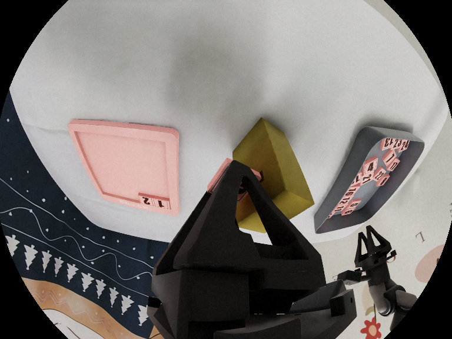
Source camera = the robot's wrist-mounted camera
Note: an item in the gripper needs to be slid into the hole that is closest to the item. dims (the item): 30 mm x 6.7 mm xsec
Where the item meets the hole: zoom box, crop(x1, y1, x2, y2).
crop(190, 140, 290, 240)
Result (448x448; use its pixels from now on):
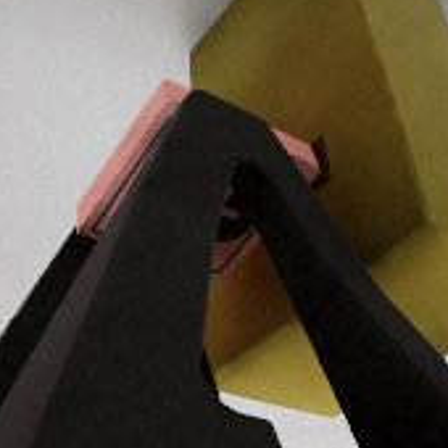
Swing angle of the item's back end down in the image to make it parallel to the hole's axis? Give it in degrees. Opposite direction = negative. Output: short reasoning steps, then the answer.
Leading end at (265, 217)
30 mm back along its center line: (117, 158)
If it were straight, that would be at (117, 155)
The difference has a component of 2.9 px down in the image
At about 6.26 px/mm, that's 2.9 / 6.26 = 0.5 mm
Its back end leans asin(0.5 / 30) = 1° that way, so its leading end points up in the image
So: -1
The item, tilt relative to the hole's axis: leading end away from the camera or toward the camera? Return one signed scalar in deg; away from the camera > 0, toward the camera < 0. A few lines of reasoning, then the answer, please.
If it were straight, the item would be seen about 58° from end-on
It's seen about 57° from end-on
Its back end leans 58 - 57 = 1° toward the camera, so its leading end points away from the camera
So: +1
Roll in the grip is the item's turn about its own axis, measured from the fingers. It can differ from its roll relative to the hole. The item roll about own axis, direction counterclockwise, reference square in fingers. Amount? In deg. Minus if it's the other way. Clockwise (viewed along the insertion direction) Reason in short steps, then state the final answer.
Across its leading end, its midline runs from (218, 270) to (317, 157)
Square in the fingers, that would run from (216, 259) to (321, 169)
So it's rolled about 11° counterclockwise
So: +11
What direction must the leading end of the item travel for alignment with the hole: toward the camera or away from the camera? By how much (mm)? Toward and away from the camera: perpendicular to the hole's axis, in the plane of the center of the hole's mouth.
Away, 5.8 mm
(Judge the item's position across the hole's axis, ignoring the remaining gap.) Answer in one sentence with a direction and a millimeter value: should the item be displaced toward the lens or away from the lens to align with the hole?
It should be displaced 5.8 mm away from the lens.
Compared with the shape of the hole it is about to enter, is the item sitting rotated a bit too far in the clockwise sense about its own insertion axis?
No
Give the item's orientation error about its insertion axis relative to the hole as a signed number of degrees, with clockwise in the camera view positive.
-11°
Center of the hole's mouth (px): (266, 209)
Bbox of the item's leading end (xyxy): [215, 145, 323, 284]
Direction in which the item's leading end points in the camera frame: [0.85, 0.36, 0.38]
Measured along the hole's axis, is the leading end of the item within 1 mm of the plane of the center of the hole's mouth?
No
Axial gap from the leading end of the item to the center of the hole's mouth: 3.1 mm
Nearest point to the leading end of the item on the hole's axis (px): (253, 203)
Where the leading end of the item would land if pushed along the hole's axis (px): (279, 223)
